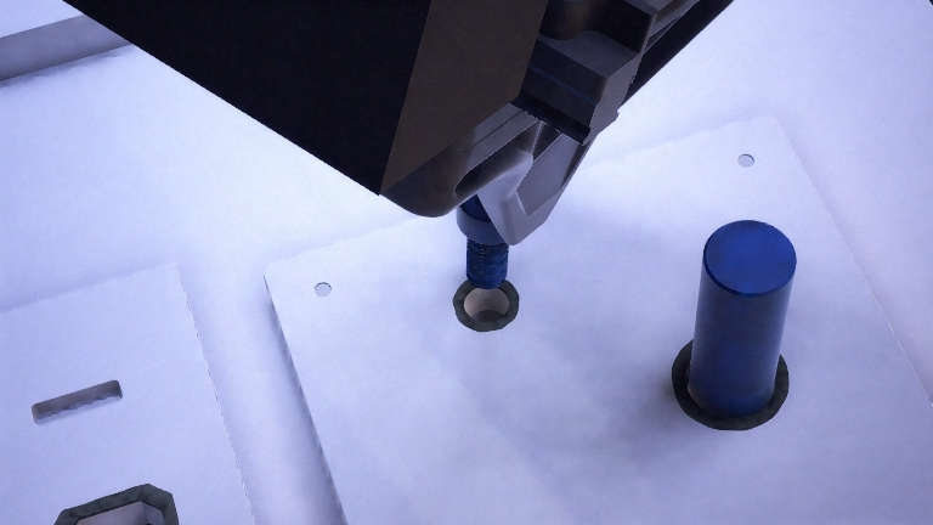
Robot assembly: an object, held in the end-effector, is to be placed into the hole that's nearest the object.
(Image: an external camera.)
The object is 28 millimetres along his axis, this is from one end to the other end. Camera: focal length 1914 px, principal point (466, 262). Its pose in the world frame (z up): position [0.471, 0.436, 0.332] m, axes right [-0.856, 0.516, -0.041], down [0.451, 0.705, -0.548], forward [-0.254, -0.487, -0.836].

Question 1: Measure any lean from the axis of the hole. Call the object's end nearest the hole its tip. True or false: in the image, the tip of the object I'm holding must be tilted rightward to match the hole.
True
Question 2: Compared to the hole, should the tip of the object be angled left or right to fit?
Right.
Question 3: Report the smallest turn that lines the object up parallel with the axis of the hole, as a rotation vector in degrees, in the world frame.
[3, 2, 0]
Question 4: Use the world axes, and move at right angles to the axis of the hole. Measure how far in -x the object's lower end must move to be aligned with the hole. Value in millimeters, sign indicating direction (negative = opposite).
-3
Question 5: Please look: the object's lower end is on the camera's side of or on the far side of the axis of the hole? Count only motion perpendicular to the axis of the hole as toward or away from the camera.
Far side
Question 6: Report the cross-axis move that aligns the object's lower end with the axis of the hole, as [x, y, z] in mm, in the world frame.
[3.2, 5.3, 0.0]
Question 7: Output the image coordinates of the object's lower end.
(486, 273)
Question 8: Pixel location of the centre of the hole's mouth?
(486, 302)
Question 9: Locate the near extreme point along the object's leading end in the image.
(487, 291)
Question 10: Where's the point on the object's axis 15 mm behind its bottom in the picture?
(488, 232)
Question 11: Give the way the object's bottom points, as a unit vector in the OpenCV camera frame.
[-0.02, 0.53, 0.85]
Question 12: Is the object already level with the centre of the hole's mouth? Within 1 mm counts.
Yes
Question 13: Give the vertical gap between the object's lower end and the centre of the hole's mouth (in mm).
1 mm
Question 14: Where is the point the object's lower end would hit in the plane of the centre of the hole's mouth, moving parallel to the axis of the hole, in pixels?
(486, 275)
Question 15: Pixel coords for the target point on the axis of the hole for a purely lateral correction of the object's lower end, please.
(486, 300)
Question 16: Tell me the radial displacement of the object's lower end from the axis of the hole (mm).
6 mm
